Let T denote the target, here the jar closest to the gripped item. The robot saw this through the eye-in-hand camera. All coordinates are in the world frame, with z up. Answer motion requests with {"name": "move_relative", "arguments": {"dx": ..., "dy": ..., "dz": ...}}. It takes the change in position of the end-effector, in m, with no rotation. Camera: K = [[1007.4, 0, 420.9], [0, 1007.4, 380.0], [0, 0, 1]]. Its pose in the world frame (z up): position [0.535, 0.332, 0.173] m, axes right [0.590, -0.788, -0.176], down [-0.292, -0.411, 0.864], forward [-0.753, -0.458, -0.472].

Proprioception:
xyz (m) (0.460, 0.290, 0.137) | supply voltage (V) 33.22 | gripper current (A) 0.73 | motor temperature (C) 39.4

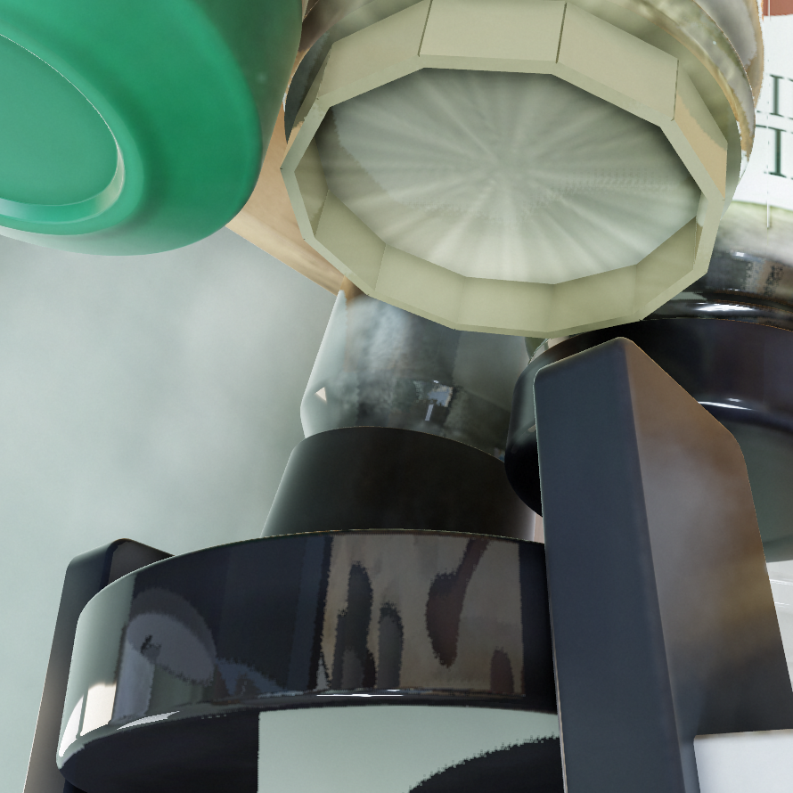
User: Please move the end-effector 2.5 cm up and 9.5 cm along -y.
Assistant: {"name": "move_relative", "arguments": {"dx": 0.000, "dy": -0.095, "dz": 0.025}}
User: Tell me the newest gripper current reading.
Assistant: 0.73 A
